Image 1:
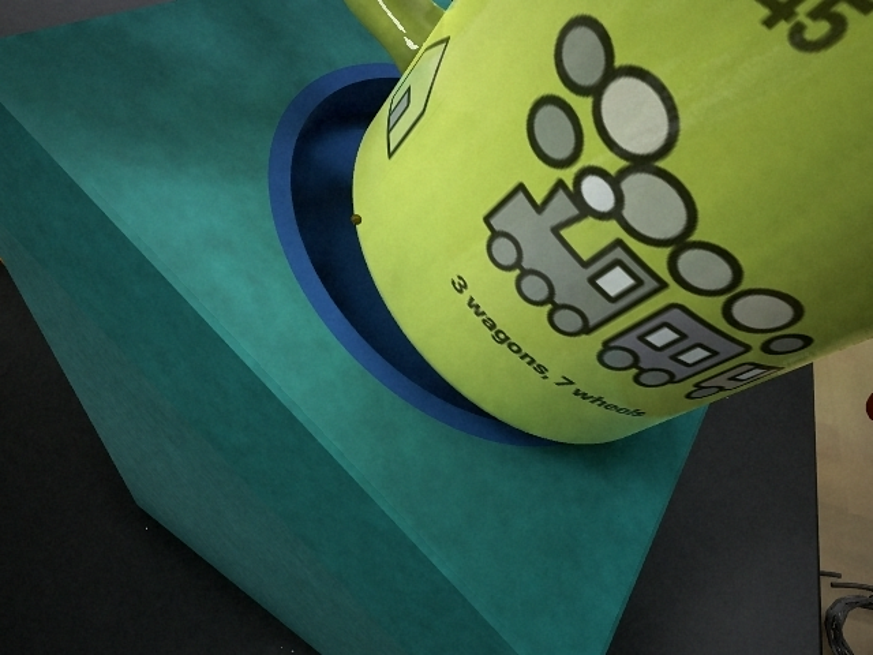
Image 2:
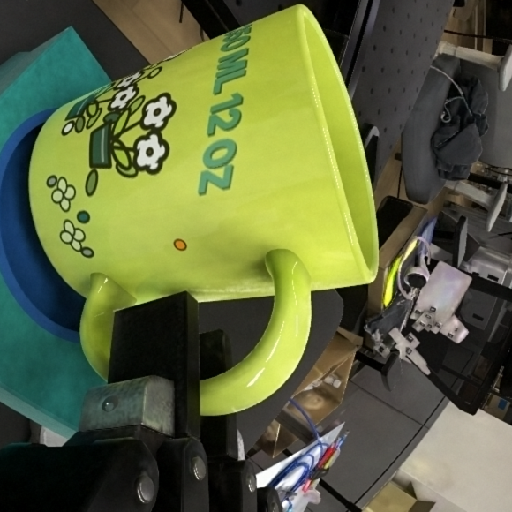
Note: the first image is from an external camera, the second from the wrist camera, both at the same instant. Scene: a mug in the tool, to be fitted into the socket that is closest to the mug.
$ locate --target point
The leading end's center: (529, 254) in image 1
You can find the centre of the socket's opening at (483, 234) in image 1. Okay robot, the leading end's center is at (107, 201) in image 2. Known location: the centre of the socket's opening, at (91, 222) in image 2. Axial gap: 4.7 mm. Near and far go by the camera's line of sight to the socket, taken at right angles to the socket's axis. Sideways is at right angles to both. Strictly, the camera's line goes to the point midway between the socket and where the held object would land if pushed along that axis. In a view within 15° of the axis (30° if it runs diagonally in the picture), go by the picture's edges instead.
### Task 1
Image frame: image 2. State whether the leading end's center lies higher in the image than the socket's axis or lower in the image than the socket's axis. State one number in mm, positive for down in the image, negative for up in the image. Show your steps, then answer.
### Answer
Leading end at (107, 201), socket at (91, 222)
Gap along the axis ≈ 4.7 mm
Pushed straight in, it lands at (99, 203)
Its miss has a component of 16.8 px up in the image
Scale that way ≈ 2.48 px/mm
Offset = 16.8 / 2.48 = 6.8 mm
Answer: -6.8

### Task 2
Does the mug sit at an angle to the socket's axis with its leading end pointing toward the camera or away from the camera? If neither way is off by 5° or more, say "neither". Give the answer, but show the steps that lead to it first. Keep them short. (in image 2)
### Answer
Leading end at (107, 201)
50 mm back along its center line: (219, 173)
If it were straight, that would be at (217, 173)
The difference has a component of 2.1 px away from the camera
At about 1.28 px/mm, that's 2.1 / 1.28 = 1.6 mm
Its rear end leans asin(1.6 / 50) = 2° that way, so its leading end points toward the camera
Answer: neither

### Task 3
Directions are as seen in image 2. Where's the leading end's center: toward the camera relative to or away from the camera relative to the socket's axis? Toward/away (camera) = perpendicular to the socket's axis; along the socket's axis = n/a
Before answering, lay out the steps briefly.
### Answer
Image 2: leading end at (107, 201), socket at (91, 222)
Image 1: leading end at (529, 254), socket at (483, 234)
Let g be the gap along the axis, d the offset away from image 2's camera, and s the offset downward in image 2
s ≈ -6.8 mm
In image 2 it looks 8.2 mm out along the axis: 0.72 g + 0.69 d + 0.02 s = 8.2
In image 1 it looks 4.0 mm out along the axis: 0.78 g - 0.41 d - 0.47 s = 4.0
Solving: g = 4.8 mm, d = 7.1 mm
Answer: away
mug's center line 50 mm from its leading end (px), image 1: (729, 92)
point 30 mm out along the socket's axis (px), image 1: (576, 143)
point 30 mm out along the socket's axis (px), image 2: (151, 209)
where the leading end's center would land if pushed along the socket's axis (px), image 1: (516, 266)

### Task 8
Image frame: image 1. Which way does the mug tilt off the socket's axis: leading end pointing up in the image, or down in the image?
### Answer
up

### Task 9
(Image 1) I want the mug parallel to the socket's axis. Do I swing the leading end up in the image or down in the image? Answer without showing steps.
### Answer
down
